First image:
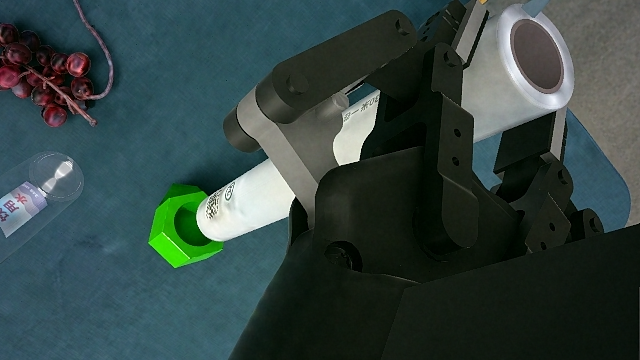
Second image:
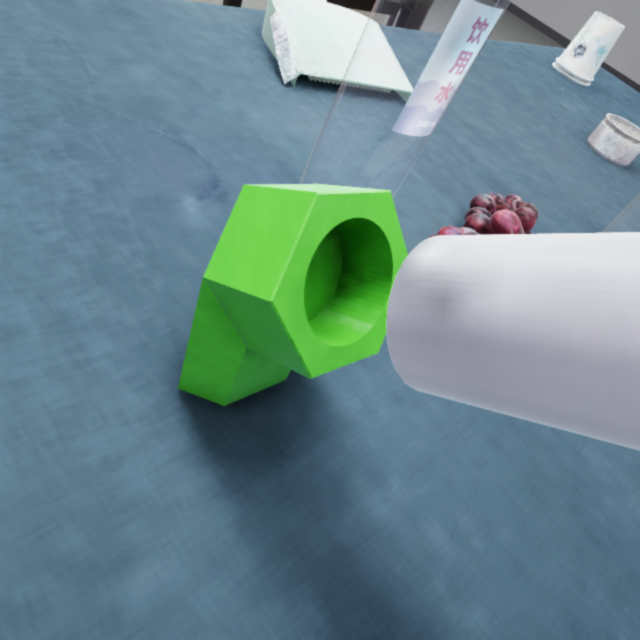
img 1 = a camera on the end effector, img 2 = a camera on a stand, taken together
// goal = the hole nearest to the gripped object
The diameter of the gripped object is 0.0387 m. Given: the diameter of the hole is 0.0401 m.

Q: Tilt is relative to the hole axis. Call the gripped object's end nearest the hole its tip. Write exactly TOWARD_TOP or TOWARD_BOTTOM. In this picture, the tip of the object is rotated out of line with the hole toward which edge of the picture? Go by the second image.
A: TOWARD_BOTTOM
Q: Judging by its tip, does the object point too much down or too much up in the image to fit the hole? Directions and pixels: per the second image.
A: down
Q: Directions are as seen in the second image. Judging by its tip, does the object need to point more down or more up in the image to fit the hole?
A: up
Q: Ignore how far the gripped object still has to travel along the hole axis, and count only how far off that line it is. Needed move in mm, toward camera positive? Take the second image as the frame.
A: -7 mm
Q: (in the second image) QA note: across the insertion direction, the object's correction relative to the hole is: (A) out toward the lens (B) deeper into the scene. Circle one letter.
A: B
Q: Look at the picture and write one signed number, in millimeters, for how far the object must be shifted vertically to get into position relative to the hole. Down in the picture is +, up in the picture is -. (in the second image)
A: -2 mm
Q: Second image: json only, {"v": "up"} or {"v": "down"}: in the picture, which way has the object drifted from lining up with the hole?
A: {"v": "down"}
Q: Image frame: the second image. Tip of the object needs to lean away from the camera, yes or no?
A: No
